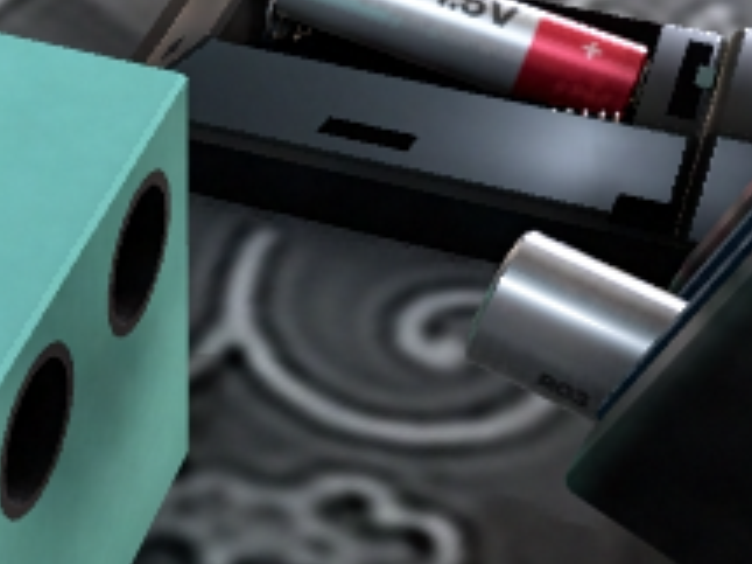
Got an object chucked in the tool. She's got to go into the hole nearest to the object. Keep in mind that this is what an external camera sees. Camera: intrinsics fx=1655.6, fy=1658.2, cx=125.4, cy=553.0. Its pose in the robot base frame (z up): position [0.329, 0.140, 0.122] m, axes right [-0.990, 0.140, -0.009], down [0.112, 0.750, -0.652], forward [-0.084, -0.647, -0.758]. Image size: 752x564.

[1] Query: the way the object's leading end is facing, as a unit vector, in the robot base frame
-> [0.78, -0.61, 0.14]
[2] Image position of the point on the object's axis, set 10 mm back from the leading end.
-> [619, 353]
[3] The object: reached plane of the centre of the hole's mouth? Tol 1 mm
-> no
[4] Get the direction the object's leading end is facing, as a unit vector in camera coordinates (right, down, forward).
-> [-0.86, -0.47, 0.22]
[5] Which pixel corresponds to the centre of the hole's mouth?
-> [140, 254]
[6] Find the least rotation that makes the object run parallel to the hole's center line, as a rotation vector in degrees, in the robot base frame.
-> [4, 7, 8]
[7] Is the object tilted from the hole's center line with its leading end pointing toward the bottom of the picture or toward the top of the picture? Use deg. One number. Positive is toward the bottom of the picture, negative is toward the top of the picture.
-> -11
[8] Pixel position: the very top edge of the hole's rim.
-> [157, 184]
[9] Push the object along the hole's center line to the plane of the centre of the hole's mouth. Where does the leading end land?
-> [133, 204]
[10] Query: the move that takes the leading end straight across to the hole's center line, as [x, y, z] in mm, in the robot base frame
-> [-0.6, -1.1, -5.8]
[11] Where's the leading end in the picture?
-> [492, 292]
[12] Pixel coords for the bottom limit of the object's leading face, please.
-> [459, 356]
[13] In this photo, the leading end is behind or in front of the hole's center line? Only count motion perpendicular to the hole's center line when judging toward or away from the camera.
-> in front
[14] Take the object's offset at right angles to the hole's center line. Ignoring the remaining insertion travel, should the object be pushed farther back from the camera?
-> Yes.
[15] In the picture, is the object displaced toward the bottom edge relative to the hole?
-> No
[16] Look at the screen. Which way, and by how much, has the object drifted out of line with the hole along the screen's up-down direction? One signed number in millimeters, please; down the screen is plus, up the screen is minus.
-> -4 mm
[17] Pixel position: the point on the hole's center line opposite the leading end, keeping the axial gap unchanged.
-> [484, 341]
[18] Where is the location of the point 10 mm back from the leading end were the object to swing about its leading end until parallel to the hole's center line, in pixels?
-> [630, 326]
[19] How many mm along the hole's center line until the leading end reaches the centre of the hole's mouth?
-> 28 mm
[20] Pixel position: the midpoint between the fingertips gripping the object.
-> [746, 435]
